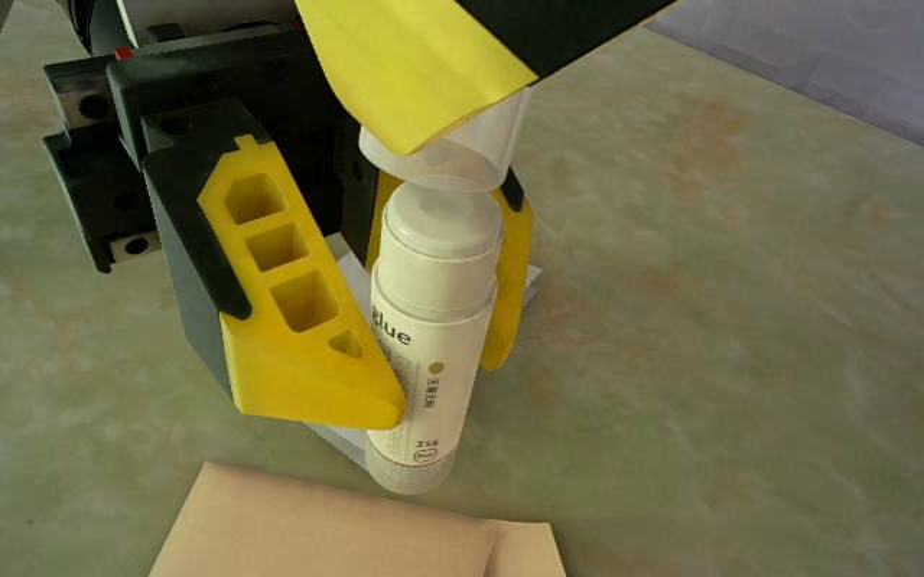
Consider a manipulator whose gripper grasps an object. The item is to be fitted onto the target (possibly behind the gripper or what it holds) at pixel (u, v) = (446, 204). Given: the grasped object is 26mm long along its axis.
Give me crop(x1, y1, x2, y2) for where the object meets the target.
crop(300, 30, 570, 300)
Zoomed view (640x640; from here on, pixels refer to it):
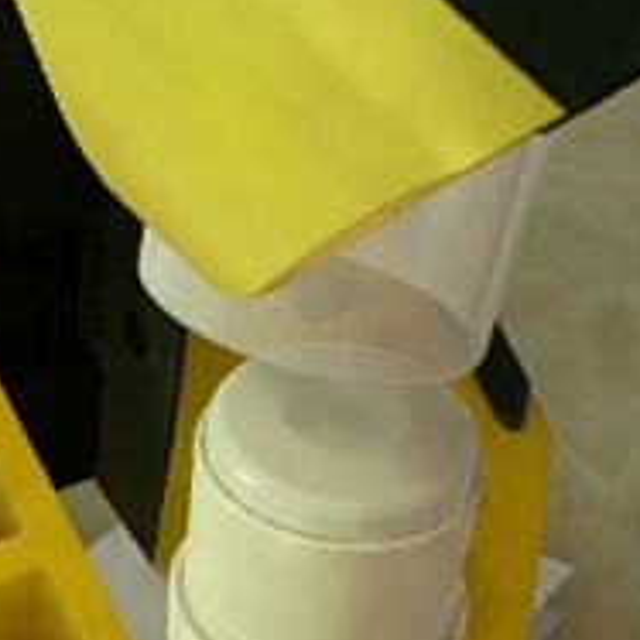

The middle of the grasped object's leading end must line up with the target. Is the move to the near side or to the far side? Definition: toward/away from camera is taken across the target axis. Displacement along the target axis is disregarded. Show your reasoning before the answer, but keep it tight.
Lower end at [314, 306], target at [345, 412]
Gap along the axis ≈ 7.9 mm
Pushed straight on, it lands at [304, 392]
Its miss has a component of 13.7 px to the far side
Scale that way ≈ 8.29 px/mm
Offset = 13.7 / 8.29 = 1.7 mm
=> Near side

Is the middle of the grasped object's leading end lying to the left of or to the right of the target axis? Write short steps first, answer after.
Lower end at [314, 306], target at [345, 412]
Gap along the axis ≈ 7.9 mm
Pushed straight on, it lands at [304, 392]
Its miss has a component of 43.2 px left
Scale that way ≈ 13.25 px/mm
Offset = 43.2 / 13.25 = 3.3 mm
=> Left

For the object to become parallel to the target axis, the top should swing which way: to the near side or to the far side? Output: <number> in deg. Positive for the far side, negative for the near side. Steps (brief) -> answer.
If it were straight, the object would be seen about 55° from end-on
It's seen about 69° from end-on
Its top leans 69 - 55 = 14° to the far side, so its lower end points to the near side
=> -14

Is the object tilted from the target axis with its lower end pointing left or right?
Left

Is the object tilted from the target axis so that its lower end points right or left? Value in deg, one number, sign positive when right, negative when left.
-7

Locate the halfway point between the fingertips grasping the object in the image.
[276, 189]

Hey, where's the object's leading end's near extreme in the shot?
[308, 378]

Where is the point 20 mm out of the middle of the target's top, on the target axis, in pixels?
[379, 173]

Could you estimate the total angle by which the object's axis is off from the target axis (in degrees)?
16
